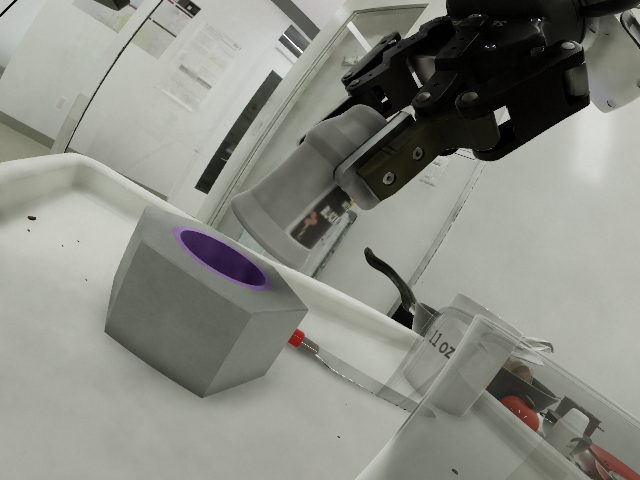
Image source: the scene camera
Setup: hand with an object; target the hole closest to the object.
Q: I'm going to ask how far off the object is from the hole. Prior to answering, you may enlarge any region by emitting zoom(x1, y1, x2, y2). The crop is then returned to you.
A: zoom(80, 0, 440, 360)
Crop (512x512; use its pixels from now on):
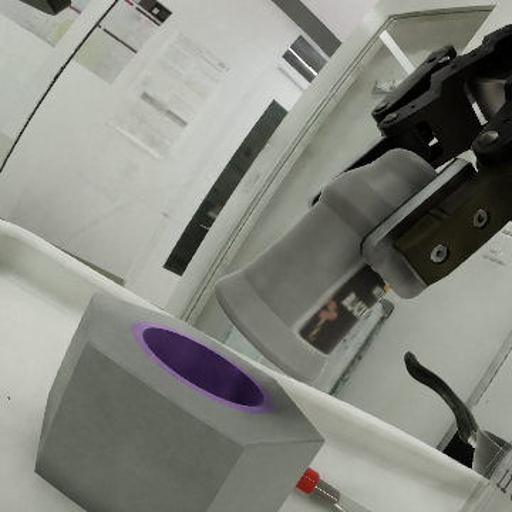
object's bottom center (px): (264, 333)
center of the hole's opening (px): (204, 365)
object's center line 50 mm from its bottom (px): (379, 221)
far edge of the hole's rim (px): (214, 352)
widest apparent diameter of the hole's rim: 140 px
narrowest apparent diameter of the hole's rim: 38 px
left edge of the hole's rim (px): (146, 328)
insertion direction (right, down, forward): [-0.54, 0.84, 0.06]
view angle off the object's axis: 78°
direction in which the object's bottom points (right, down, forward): [-0.72, 0.69, 0.10]
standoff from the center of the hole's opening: 2.0 cm
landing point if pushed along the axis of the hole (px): (232, 385)

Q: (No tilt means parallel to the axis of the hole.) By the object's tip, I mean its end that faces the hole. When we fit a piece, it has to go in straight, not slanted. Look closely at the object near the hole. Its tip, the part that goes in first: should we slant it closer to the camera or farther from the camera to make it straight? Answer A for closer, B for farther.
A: A

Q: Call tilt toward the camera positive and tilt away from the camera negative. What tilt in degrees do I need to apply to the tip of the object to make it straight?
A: +5°

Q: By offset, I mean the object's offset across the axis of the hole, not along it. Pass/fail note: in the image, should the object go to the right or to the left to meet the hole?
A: To the left

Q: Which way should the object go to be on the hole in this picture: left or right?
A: left

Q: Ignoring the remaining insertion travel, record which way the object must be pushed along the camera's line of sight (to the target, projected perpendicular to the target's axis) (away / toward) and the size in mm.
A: Away, 3 mm

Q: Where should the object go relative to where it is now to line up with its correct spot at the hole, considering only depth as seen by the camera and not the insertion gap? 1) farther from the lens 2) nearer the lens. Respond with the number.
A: 1

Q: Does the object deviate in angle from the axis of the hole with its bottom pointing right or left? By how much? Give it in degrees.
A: left, 13°

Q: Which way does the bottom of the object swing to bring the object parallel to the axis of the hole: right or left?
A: right
